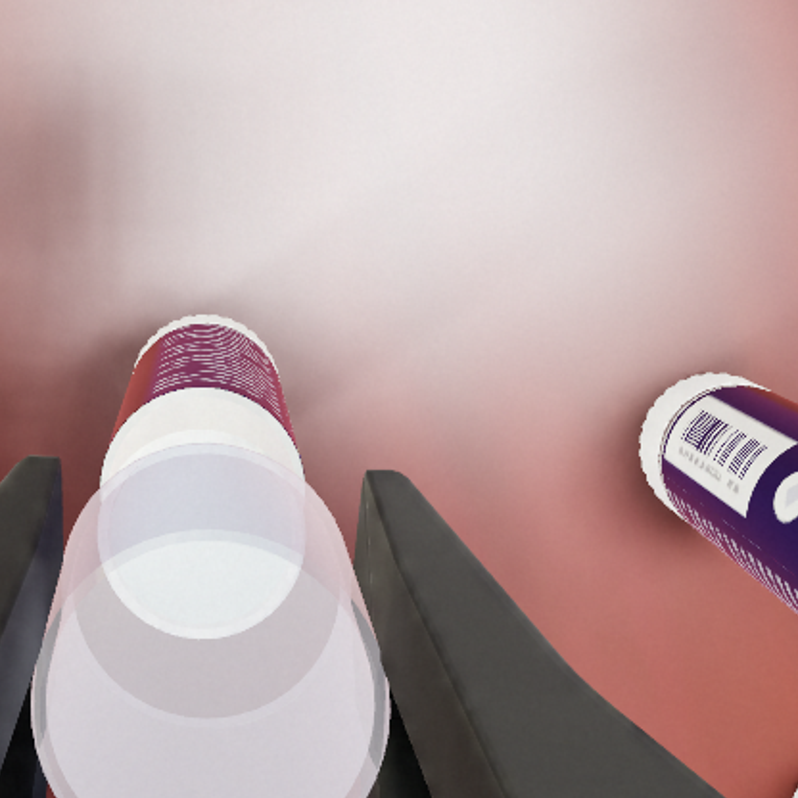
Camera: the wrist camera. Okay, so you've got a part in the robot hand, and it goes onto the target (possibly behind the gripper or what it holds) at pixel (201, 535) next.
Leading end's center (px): (205, 586)
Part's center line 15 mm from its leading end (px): (208, 655)
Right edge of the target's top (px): (306, 536)
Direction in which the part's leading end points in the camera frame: [0.02, -0.02, 1.00]
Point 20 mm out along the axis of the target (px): (199, 595)
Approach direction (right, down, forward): [0.04, 0.02, 1.00]
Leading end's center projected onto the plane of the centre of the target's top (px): (207, 497)
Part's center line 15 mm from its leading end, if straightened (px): (205, 648)
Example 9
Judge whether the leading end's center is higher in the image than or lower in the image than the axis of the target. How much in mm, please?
4.0 mm higher
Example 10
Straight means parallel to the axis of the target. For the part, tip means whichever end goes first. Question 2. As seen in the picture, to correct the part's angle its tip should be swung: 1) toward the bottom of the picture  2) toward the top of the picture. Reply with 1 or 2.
1
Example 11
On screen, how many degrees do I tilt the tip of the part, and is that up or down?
2°, down
